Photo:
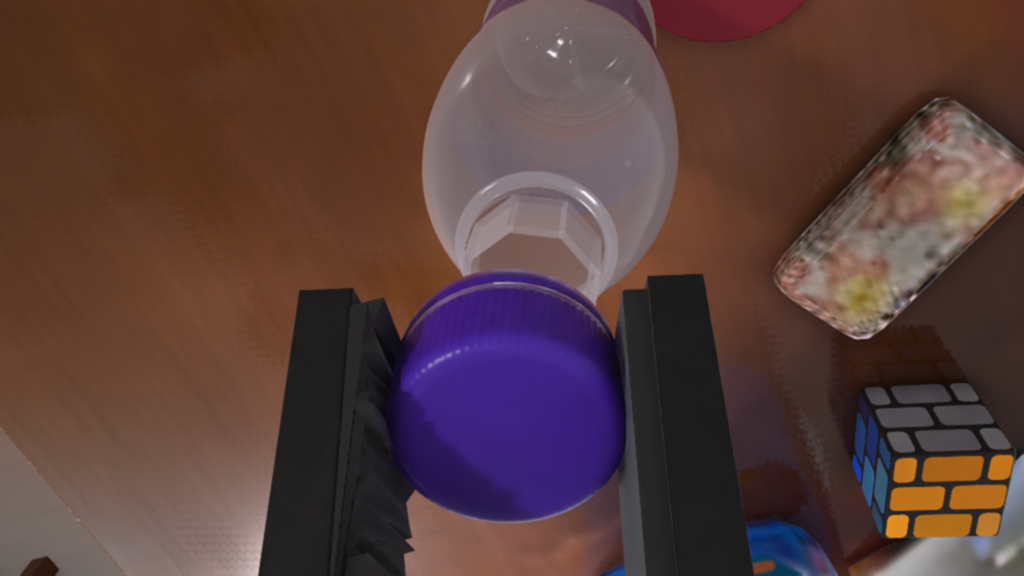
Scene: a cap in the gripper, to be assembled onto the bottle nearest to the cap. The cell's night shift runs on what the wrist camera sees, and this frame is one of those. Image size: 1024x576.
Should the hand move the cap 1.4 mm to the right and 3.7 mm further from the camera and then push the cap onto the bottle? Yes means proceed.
No. Tilt the cap's rear end 5° to the left, pivoting on its leading end. Then make that move, and push it straight on.
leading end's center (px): (508, 362)
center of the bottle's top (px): (529, 288)
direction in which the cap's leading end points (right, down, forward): [0.00, -0.50, 0.87]
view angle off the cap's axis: 35°
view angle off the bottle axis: 30°
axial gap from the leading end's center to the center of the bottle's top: 27.6 mm
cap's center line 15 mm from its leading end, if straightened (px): (496, 431)
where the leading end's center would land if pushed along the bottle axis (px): (524, 269)
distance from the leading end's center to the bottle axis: 3.9 mm
